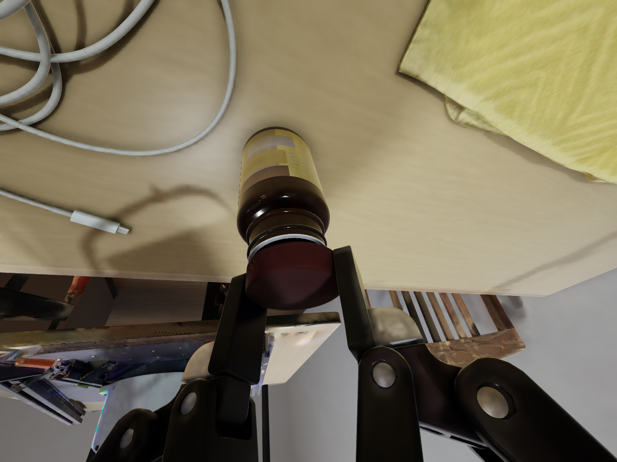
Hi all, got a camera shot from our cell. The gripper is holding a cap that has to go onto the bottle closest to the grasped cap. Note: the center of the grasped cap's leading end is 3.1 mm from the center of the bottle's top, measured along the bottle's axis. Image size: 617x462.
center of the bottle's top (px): (289, 261)
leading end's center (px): (294, 269)
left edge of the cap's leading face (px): (247, 273)
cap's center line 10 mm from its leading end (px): (296, 291)
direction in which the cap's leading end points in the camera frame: [-0.09, -0.76, 0.65]
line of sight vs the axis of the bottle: 57°
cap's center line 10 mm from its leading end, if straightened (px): (297, 290)
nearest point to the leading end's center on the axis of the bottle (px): (290, 267)
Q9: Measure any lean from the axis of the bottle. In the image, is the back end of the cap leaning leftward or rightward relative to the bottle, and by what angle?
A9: Leftward, 4°
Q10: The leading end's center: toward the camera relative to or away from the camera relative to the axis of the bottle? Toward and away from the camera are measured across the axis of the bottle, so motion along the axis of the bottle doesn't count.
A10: away
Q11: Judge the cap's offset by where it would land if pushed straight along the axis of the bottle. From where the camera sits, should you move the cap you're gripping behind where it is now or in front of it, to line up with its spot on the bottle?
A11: In front
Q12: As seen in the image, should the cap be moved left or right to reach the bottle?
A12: Left
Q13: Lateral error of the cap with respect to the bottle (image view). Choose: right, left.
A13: Right
